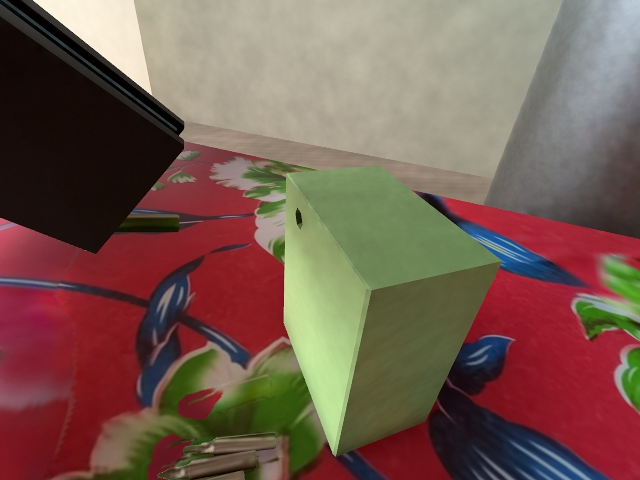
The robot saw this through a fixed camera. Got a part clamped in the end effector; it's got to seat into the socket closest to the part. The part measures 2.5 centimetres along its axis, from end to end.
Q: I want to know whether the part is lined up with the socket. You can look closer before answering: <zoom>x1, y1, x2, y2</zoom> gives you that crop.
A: <zoom>60, 110, 330, 380</zoom>
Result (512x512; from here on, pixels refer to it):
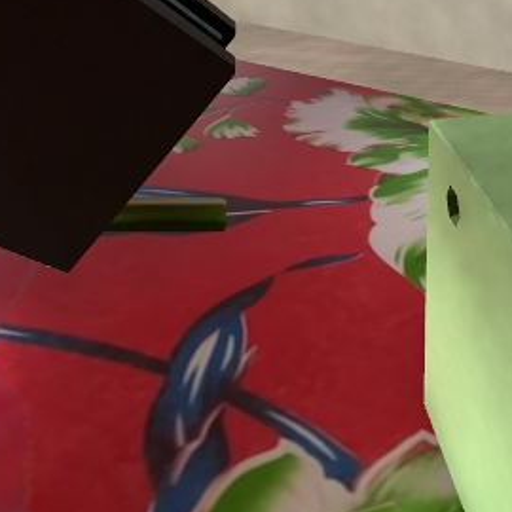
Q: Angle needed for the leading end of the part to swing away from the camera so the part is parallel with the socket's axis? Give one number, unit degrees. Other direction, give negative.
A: -4
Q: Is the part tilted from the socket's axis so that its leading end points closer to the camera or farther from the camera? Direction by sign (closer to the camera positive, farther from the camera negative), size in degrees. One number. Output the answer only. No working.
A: -4
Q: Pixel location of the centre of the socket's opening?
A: (452, 206)
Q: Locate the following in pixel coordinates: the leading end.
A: (226, 215)
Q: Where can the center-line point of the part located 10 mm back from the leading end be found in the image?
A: (137, 214)
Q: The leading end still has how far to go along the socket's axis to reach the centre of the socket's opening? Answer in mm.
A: 30 mm
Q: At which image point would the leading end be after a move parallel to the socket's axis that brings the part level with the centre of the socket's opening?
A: (451, 187)
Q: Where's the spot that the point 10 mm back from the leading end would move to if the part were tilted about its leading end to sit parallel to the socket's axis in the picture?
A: (138, 225)
